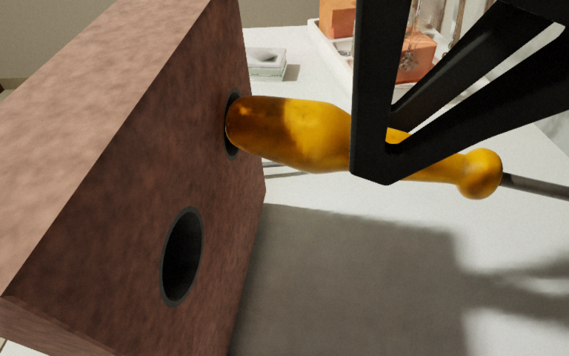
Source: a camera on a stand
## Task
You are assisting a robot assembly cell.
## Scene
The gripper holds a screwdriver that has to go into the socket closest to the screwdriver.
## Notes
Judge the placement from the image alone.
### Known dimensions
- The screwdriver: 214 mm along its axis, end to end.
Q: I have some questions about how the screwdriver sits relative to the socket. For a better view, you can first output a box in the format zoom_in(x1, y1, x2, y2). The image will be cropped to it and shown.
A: zoom_in(140, 0, 340, 200)
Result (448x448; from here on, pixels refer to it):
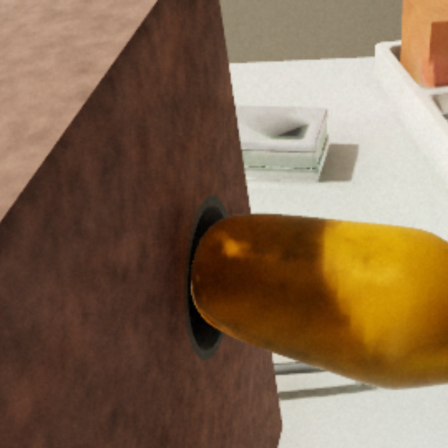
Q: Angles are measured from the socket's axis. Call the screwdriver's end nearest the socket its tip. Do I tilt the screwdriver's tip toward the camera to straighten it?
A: No.
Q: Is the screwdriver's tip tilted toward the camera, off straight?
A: Yes.
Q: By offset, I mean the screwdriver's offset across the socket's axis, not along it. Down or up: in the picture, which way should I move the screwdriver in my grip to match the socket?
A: down
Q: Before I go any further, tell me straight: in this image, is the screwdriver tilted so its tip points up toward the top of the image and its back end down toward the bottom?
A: Yes
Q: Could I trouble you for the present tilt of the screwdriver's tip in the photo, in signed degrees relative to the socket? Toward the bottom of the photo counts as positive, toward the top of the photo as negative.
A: -8°
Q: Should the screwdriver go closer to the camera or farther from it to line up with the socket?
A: Farther
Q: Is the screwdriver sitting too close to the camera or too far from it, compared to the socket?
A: Too close
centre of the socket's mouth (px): (211, 279)
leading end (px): (198, 265)
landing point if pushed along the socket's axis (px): (187, 264)
